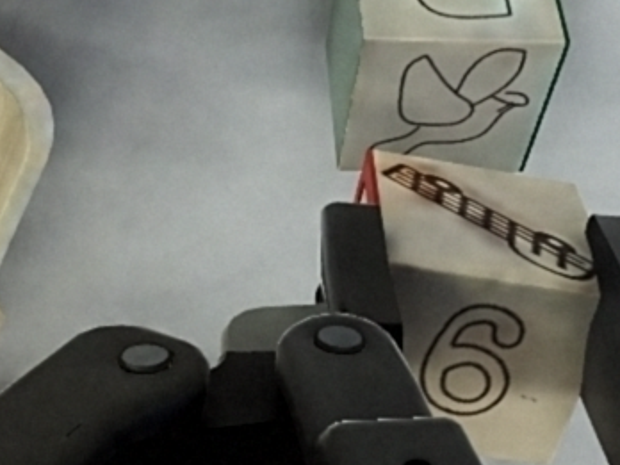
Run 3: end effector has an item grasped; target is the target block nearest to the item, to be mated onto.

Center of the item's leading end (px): (446, 249)
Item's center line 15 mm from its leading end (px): (457, 308)
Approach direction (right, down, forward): [-0.07, -0.82, 0.57]
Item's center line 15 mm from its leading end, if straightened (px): (461, 333)
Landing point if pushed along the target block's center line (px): (425, 125)
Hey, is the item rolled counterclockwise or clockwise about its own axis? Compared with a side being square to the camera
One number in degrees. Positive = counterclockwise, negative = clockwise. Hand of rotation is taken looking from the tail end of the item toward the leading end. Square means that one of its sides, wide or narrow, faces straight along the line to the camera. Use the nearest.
-23
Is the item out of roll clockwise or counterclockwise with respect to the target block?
Clockwise
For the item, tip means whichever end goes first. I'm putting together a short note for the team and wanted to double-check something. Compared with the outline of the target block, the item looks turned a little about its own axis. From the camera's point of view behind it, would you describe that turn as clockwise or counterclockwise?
Clockwise
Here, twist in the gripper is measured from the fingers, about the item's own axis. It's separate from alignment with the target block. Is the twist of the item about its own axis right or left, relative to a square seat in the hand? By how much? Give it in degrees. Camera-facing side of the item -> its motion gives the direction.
7 deg right
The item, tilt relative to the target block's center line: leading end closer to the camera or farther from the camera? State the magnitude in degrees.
20 deg farther
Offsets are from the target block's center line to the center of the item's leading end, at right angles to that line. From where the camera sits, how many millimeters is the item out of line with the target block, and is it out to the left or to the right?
3.9 mm, to the left
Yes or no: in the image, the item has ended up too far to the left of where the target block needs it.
Yes
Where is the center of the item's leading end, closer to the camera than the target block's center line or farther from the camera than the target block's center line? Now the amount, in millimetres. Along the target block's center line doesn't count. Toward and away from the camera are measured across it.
2.3 mm farther
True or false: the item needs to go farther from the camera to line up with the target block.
False
